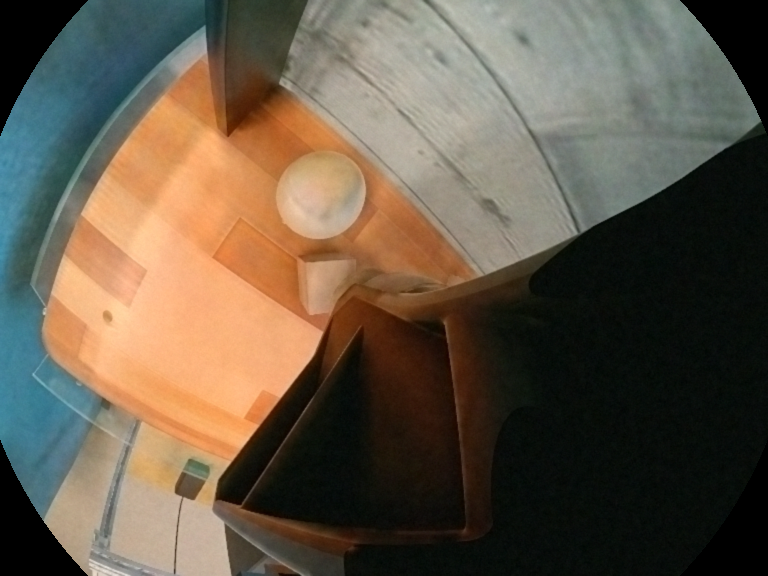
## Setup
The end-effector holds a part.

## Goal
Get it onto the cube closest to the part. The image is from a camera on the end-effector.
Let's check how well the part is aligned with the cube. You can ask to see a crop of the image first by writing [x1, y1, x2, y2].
[290, 220, 430, 360]
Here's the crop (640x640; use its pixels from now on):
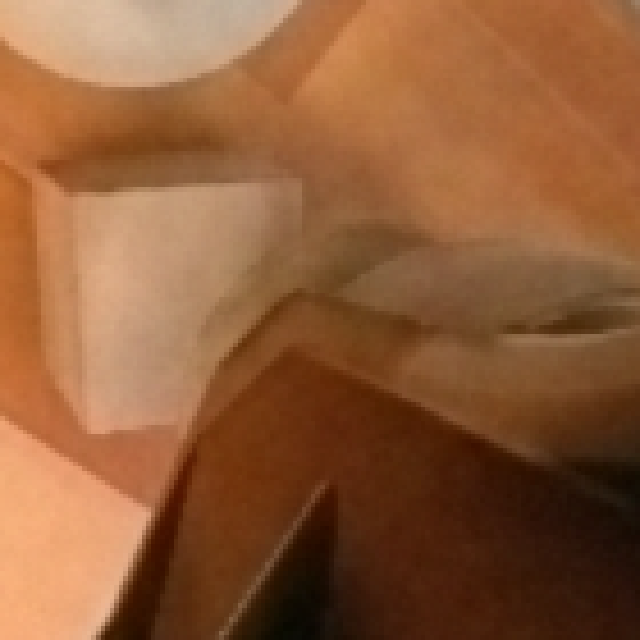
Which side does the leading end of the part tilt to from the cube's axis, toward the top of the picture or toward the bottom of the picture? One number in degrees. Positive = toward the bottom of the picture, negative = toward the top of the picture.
+2.5
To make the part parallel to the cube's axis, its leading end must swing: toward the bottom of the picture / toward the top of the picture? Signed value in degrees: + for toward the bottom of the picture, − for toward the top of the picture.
-2.5
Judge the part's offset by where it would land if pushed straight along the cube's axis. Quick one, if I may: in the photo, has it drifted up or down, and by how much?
Down, 8 mm
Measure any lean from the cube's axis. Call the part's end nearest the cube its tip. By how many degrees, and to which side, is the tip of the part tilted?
4.5° to the right
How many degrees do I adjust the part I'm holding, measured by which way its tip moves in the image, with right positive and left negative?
-4.5°
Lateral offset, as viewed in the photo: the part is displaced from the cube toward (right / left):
Right
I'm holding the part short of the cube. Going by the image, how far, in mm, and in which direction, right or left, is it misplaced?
13 mm, right
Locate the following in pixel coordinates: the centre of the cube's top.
(192, 305)
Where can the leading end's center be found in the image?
(359, 403)
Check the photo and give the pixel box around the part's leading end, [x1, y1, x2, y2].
[177, 220, 526, 573]
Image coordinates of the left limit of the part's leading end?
(178, 426)
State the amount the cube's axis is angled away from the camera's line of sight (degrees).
20.8 deg
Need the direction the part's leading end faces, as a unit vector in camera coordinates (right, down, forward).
[-0.37, -0.20, 0.91]
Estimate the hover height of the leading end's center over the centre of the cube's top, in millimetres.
20 mm
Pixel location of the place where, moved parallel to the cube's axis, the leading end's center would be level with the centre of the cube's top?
(297, 356)
